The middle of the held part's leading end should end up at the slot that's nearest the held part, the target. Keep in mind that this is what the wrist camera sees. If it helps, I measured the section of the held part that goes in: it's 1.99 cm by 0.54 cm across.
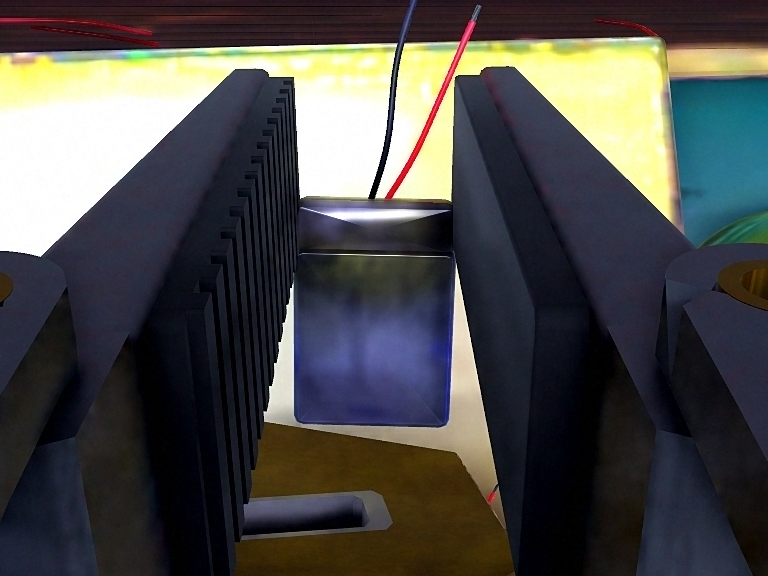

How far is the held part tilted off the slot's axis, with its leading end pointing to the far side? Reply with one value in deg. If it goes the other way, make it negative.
1
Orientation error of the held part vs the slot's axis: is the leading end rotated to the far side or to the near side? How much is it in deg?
Far side, 1°
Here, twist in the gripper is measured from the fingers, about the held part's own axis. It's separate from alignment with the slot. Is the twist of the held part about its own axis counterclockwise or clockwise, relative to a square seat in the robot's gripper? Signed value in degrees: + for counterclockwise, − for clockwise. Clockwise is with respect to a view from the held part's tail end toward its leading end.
-1
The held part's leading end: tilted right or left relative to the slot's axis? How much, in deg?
0°
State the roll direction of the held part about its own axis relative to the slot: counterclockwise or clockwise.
Clockwise
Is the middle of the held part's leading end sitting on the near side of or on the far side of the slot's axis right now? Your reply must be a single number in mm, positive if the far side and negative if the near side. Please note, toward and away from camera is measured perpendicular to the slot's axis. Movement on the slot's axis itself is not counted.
5.3
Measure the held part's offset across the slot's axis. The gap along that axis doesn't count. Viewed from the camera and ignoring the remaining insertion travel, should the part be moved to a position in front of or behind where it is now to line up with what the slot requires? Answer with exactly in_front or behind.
in_front
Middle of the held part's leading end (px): (371, 419)
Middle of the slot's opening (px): (275, 516)
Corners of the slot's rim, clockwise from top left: (182, 506), (360, 494), (371, 526), (181, 540)
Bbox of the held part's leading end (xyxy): [293, 409, 449, 430]
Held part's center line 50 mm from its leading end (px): (379, 21)
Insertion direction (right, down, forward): [-0.02, 0.97, 0.24]
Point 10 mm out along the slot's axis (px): (275, 442)
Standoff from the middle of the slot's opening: 10.9 mm
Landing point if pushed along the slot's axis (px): (370, 496)
